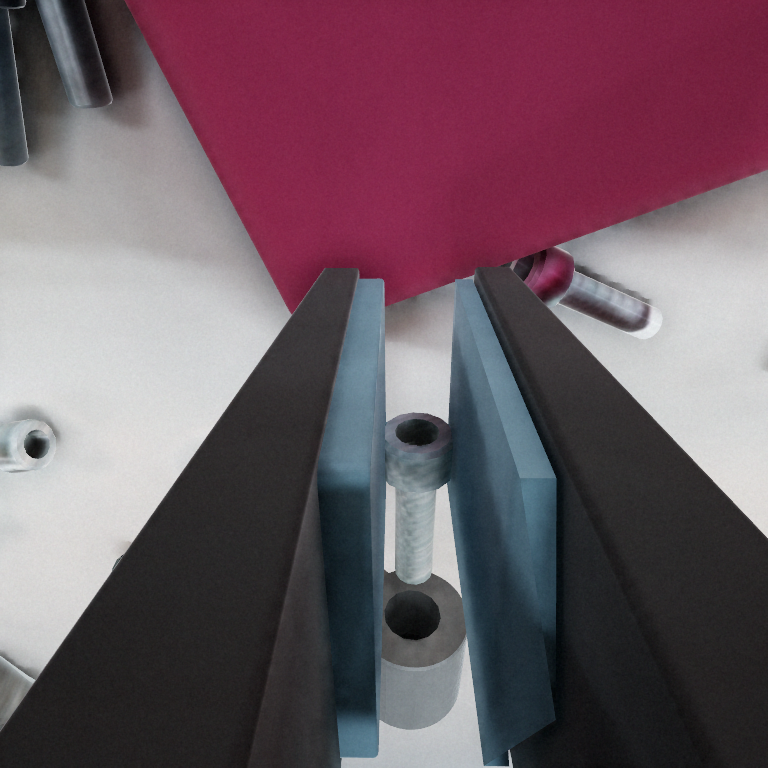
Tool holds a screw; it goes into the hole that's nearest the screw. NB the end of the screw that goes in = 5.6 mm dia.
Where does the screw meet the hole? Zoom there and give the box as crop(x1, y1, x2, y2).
crop(210, 370, 570, 730)
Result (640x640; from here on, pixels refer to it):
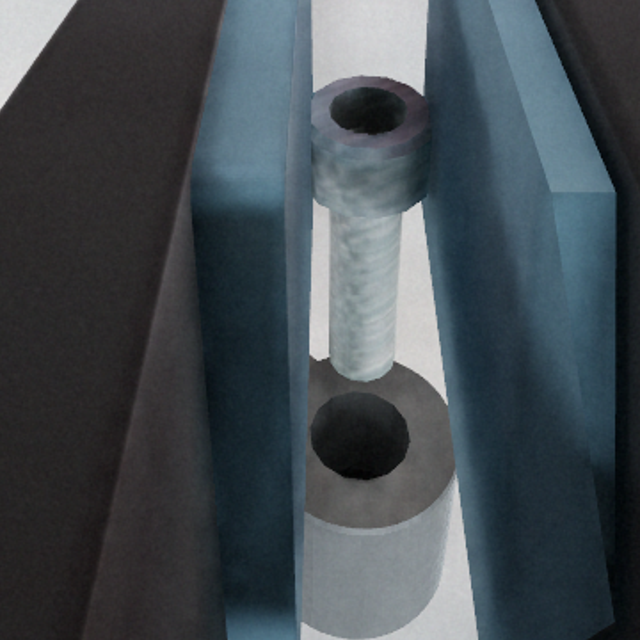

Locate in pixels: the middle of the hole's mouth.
(359, 434)

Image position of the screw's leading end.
(361, 357)

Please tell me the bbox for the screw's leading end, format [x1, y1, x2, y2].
[329, 331, 394, 385]

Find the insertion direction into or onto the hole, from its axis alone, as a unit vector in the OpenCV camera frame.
[-0.01, 0.85, 0.53]

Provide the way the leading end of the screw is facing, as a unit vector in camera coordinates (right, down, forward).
[0.01, 0.85, 0.53]

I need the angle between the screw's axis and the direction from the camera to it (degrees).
39

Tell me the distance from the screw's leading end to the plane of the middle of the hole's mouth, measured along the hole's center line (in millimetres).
3.3

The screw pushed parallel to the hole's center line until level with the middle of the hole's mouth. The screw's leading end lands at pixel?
(360, 383)

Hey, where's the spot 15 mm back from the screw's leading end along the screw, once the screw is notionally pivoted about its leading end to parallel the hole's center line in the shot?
(369, 226)

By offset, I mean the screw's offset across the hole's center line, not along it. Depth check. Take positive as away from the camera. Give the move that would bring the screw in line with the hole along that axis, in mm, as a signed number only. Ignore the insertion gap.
-4.9

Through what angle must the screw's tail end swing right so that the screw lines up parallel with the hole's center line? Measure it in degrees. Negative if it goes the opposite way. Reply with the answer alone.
+1

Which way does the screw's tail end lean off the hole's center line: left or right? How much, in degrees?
1° left

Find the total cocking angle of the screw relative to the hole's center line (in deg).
1
